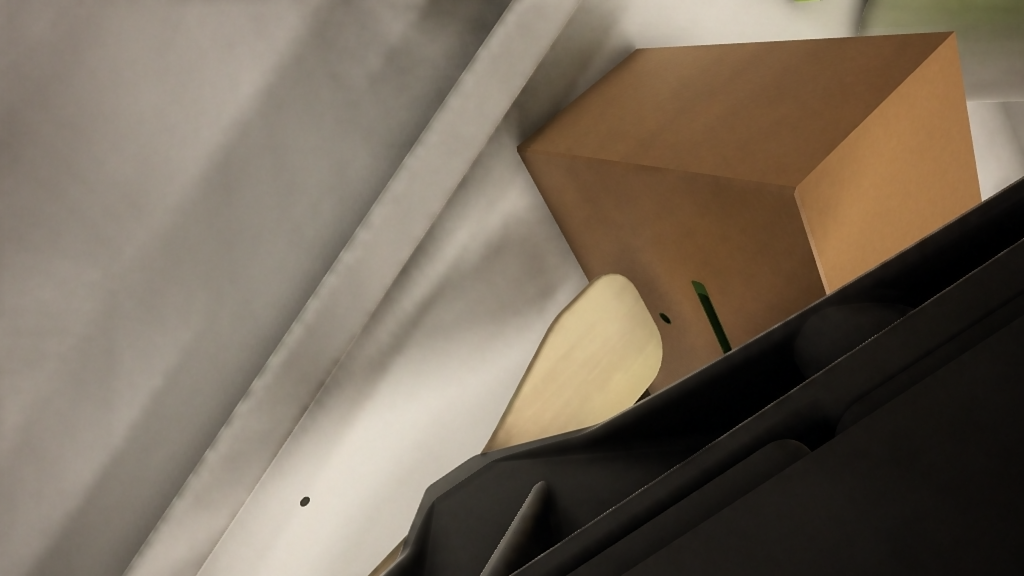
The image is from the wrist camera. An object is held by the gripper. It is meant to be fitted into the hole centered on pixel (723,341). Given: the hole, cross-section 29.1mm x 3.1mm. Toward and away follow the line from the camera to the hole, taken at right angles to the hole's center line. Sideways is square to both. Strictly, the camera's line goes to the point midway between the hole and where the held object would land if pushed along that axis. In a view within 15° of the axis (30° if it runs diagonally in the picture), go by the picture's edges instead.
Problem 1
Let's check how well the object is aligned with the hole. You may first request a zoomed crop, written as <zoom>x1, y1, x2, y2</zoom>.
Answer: <zoom>530, 190, 900, 560</zoom>
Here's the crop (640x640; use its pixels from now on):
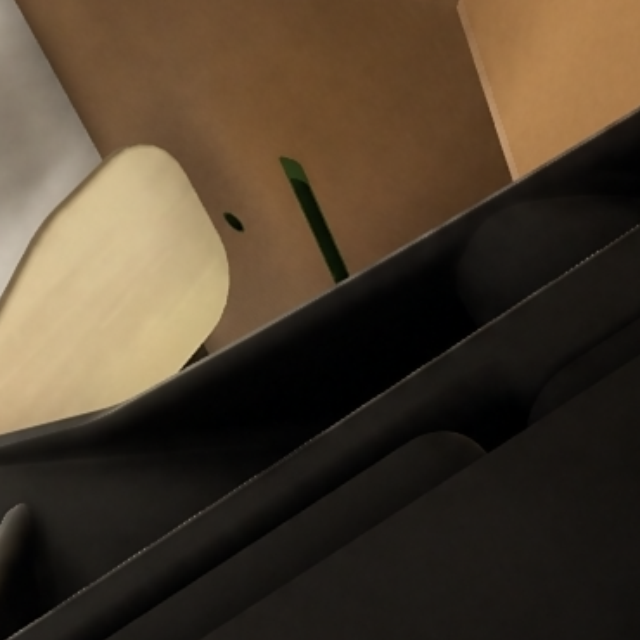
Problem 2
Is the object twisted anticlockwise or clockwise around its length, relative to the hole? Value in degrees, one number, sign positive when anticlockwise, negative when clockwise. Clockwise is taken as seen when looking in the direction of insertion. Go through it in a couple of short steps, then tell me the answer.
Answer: Across its leading end, its midline runs from (164, 142) to (230, 263)
Matched to the hole, that would run from (175, 142) to (219, 262)
So it's rolled about 11° anticlockwise
So: 11
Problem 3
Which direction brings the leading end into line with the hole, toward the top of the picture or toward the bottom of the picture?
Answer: Down
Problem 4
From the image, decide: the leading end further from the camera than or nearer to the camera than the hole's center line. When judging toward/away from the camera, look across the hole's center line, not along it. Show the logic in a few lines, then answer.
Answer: Leading end at (198, 204), hole at (334, 261)
Gap along the axis ≈ 6.1 mm
Pushed straight in, it lands at (229, 174)
Its miss has a component of 8.6 px further from the camera
Scale that way ≈ 3.22 px/mm
Offset = 8.6 / 3.22 = 2.7 mm
So: Further
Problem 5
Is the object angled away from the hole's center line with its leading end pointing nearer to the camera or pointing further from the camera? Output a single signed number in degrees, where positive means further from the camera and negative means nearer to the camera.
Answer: 14
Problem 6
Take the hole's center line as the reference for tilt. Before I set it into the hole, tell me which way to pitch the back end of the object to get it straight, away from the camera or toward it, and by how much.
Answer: Away from the camera by 14°
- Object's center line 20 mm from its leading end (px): (110, 300)
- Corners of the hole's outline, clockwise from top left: (288, 176), (307, 182), (377, 341), (359, 333)
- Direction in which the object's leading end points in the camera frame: [0.64, -0.58, 0.51]
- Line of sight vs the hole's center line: 65 degrees
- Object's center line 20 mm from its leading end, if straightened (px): (93, 305)
